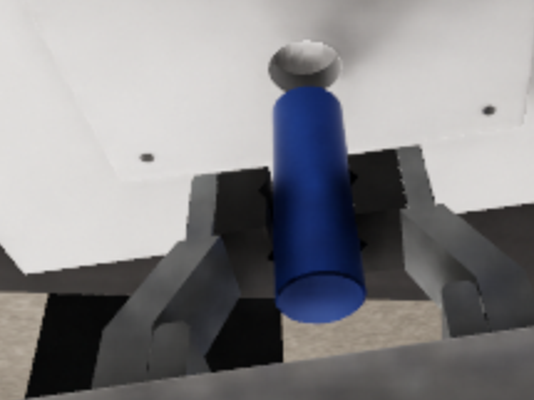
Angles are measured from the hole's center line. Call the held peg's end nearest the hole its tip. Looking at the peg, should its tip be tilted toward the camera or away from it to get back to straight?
toward
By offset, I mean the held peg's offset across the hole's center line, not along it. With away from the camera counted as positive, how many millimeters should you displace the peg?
-2.1 mm
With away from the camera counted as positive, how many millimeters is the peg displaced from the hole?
2.1 mm
